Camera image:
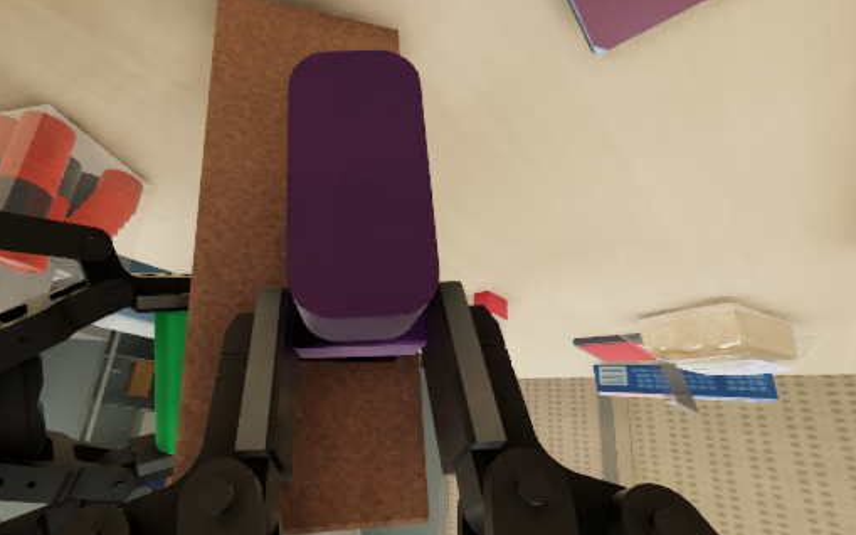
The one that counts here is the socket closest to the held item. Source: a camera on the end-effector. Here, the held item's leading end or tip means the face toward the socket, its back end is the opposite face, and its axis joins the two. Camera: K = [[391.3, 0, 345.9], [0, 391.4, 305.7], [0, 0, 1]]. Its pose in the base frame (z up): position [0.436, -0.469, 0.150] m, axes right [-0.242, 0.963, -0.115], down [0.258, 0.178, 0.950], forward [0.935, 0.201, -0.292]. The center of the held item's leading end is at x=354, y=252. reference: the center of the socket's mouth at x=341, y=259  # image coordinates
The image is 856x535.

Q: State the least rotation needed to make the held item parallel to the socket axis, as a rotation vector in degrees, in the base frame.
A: [0, -2, -14]
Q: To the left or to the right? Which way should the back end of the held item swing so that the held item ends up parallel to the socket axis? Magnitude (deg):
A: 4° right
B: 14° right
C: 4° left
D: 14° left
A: B
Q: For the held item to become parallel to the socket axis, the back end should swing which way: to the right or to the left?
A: right
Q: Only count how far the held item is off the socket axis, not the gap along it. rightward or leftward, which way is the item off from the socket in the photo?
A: rightward
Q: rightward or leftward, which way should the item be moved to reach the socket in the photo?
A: leftward
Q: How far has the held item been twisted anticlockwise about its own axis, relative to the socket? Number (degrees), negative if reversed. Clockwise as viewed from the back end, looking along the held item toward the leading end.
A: 1
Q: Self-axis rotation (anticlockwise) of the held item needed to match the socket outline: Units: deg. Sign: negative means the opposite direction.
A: -1
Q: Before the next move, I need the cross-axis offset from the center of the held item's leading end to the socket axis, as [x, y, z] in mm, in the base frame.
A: [0.0, -2.3, 0.3]
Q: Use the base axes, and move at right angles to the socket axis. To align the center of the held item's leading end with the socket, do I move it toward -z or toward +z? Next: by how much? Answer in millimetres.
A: 0 mm
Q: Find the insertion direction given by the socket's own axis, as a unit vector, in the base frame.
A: [1.00, 0.00, 0.00]
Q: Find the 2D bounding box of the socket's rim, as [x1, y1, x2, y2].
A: [285, 163, 396, 362]
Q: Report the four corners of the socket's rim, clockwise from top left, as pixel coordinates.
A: x=290, y=163, x=387, y=176, x=396, y=362, x=285, y=360
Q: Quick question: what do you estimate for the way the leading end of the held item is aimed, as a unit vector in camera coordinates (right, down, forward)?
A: [0.00, 0.27, 0.96]
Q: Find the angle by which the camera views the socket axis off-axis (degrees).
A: 26°
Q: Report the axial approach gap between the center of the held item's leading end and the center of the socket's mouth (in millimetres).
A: 6 mm
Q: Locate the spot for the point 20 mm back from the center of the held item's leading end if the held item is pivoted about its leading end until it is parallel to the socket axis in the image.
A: x=375, y=220
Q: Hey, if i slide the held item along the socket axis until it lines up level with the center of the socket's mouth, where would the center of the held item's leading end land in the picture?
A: x=348, y=259
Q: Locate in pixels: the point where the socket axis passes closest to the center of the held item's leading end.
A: x=346, y=251
